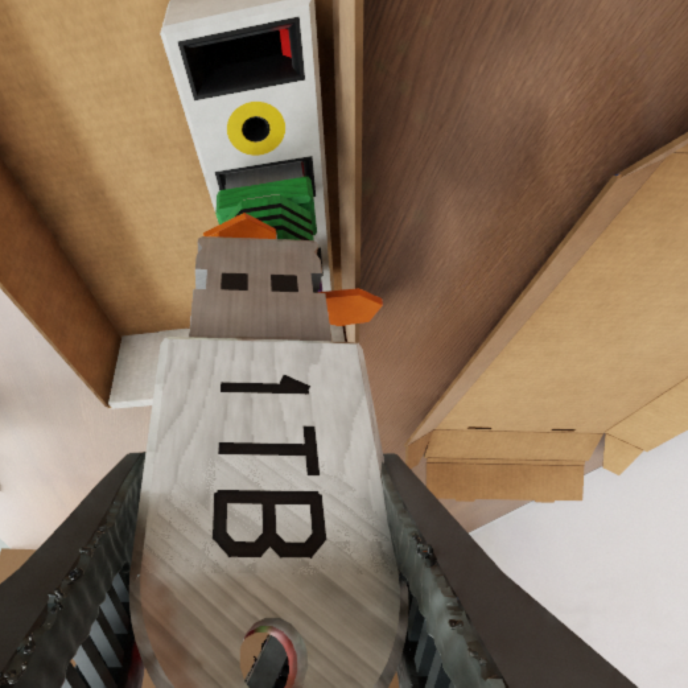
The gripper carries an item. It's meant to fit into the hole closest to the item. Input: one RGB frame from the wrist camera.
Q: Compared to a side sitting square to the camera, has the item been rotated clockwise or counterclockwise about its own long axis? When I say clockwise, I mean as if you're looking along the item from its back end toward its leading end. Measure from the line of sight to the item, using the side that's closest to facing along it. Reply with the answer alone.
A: clockwise
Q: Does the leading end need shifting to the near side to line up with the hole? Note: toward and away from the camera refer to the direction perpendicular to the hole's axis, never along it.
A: yes
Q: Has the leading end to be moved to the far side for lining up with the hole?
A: no
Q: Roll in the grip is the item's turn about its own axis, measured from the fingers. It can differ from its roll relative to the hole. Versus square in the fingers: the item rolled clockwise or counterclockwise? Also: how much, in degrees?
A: 8° clockwise
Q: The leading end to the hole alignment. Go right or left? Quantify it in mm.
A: 3.8 mm left
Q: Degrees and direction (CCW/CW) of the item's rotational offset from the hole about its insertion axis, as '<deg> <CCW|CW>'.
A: 14 CW
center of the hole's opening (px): [243, 61]
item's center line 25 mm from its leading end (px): [258, 318]
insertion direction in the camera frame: [0.00, -0.78, 0.63]
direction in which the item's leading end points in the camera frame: [0.00, -0.77, 0.63]
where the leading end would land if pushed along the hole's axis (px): [253, 114]
